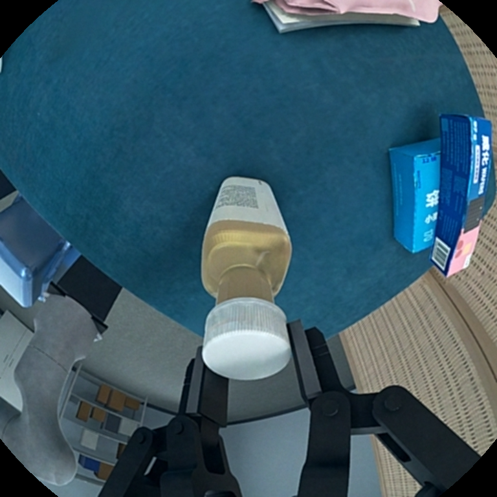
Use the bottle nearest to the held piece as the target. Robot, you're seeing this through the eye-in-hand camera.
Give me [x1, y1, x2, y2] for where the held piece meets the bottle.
[150, 240, 320, 410]
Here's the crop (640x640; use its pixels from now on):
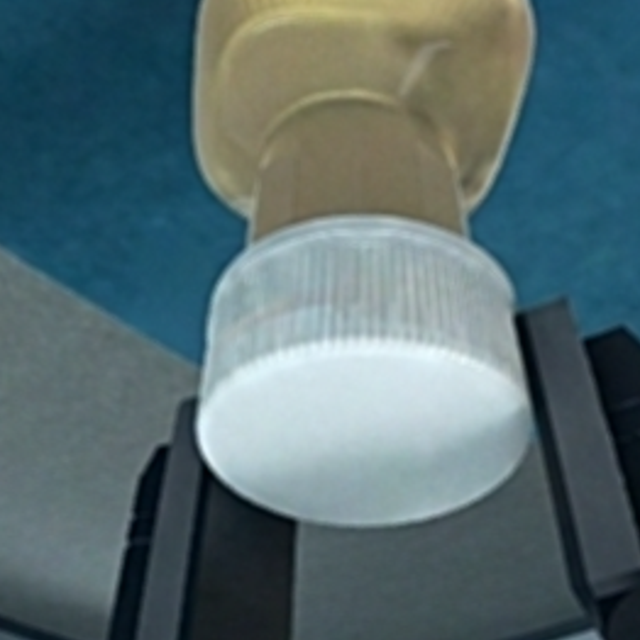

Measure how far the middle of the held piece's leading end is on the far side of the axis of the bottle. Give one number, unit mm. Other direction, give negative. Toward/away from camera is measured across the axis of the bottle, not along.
-6.0

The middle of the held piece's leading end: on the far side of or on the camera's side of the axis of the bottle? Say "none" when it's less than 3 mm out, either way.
camera's side

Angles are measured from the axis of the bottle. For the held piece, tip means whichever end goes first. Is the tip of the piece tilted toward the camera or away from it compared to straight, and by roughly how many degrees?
Away from the camera, 7°
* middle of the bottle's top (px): [359, 287]
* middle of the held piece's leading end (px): [363, 330]
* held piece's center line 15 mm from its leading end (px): [365, 427]
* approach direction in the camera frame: [-0.02, -0.54, 0.84]
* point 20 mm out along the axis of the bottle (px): [361, 410]
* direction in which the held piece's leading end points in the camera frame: [-0.02, -0.44, 0.90]
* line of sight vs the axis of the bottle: 51 deg
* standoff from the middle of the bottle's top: 11.9 mm
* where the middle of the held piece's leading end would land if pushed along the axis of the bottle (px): [361, 259]
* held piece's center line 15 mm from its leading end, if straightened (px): [365, 435]
